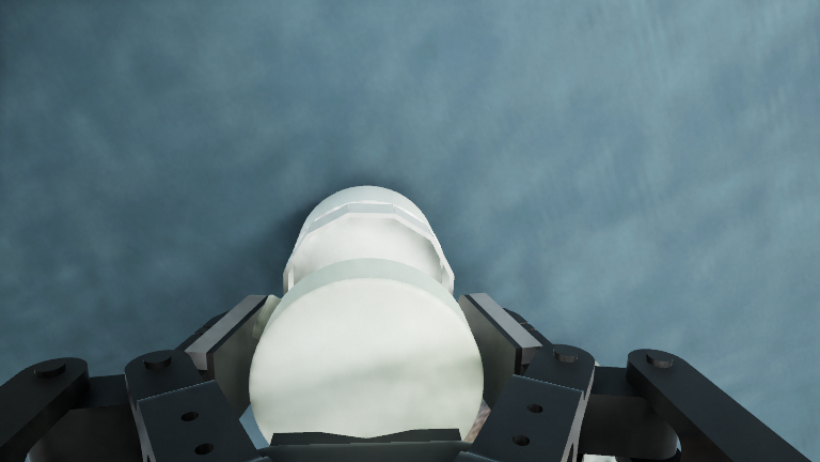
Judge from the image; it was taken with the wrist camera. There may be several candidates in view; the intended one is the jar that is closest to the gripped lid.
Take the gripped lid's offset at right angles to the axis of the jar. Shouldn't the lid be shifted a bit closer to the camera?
Yes

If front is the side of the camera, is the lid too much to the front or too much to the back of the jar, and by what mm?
Too much to the back, 6.6 mm.

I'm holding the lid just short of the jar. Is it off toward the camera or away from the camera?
It's off away from the camera.

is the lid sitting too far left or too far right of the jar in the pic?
too far left
